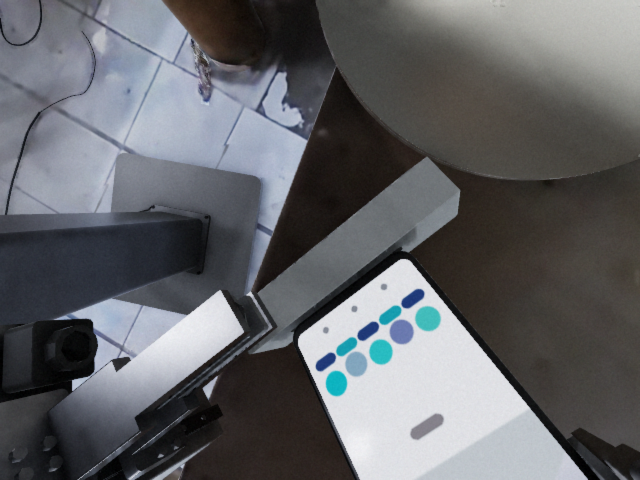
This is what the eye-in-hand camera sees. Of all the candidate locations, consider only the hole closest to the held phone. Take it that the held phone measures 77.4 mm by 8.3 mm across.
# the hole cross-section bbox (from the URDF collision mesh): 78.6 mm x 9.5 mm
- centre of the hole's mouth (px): (345, 291)
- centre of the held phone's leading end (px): (346, 291)
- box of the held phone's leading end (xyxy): [292, 248, 400, 329]
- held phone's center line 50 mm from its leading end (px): (400, 379)
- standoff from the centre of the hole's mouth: 2 mm
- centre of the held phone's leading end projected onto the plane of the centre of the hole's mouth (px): (343, 287)
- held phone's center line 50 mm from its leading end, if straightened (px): (406, 376)
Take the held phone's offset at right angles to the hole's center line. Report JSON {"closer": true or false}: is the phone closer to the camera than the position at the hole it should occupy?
{"closer": true}
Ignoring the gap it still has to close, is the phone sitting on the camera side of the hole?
Yes
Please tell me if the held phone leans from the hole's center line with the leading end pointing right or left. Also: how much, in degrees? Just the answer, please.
right, 3°
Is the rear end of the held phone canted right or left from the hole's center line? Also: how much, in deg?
left, 3°
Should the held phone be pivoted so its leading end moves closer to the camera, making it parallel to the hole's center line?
yes
